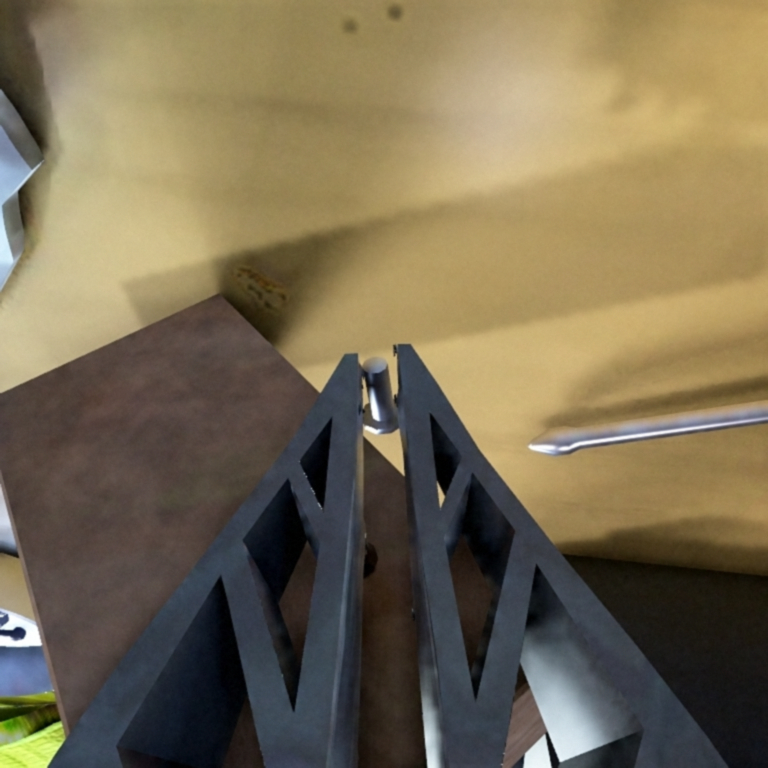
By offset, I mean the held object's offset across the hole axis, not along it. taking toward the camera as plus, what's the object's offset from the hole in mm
-7.2 mm
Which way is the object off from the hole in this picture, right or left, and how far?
Right, 7.6 mm
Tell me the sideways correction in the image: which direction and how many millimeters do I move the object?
Left, 7.6 mm
